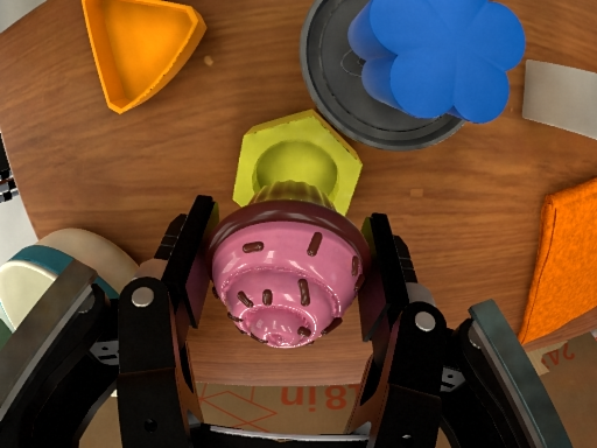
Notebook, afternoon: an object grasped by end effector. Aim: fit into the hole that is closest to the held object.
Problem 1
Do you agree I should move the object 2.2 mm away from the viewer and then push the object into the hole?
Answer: Not yet. That move goes the wrong way. Tilt the object's tail end 13 deg toward the viewer, pivoting on its leading end. Move the object 2.2 mm toward the viewer. Then guide it straight in.
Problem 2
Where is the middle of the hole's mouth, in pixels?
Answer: (295, 182)
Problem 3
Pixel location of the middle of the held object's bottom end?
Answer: (291, 216)
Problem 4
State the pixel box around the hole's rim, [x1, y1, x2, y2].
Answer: [252, 139, 339, 221]
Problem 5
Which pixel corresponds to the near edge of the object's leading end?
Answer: (296, 178)
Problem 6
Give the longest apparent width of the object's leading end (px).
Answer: 89
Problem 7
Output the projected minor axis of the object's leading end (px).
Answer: 69
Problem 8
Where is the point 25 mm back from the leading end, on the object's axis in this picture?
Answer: (287, 267)
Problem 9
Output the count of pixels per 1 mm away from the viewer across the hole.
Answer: 2.0
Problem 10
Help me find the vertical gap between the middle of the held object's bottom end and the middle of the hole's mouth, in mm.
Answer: 29.8
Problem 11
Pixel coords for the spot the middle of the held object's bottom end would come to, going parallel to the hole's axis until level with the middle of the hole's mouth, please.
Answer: (295, 186)
